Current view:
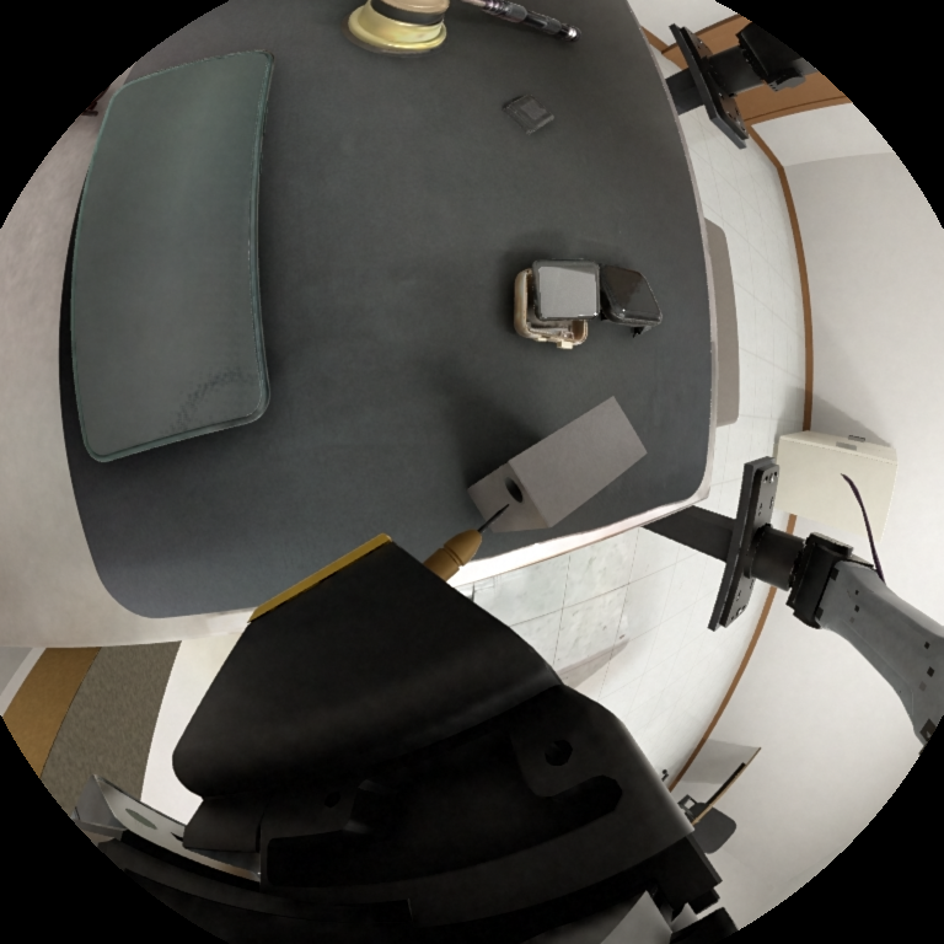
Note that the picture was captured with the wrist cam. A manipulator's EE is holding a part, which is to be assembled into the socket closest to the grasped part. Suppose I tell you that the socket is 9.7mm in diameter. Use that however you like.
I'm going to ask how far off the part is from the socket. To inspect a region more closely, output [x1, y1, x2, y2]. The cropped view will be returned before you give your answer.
[410, 440, 560, 590]
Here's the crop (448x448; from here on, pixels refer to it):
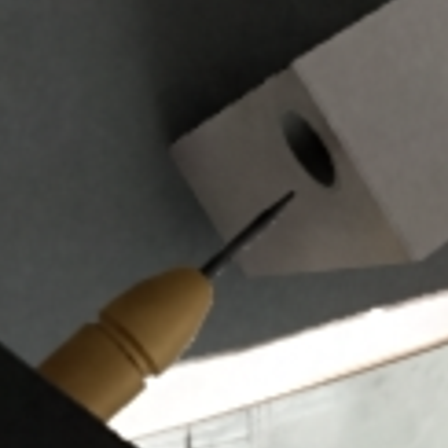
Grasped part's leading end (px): (294, 192)
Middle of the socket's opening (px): (307, 148)
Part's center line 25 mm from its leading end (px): (118, 354)
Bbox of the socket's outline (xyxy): [280, 109, 335, 186]
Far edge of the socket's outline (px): (295, 157)
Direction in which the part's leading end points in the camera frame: [0.71, -0.59, 0.38]
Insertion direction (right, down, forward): [0.82, -0.49, 0.28]
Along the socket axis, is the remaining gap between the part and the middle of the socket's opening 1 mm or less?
No
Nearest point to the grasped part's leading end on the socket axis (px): (271, 171)
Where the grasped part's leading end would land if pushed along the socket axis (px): (330, 168)
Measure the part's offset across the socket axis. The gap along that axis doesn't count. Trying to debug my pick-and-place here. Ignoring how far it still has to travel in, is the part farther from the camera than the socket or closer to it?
Closer
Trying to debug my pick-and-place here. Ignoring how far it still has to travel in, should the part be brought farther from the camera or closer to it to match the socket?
Farther
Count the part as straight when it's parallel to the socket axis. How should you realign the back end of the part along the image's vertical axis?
Tilt it up
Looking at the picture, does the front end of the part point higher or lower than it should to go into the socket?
higher
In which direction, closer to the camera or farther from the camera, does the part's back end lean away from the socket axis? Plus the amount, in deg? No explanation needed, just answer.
Closer, 5.1 degrees
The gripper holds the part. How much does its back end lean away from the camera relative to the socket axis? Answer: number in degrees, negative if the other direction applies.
-5.1
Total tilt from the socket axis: 10.2 degrees
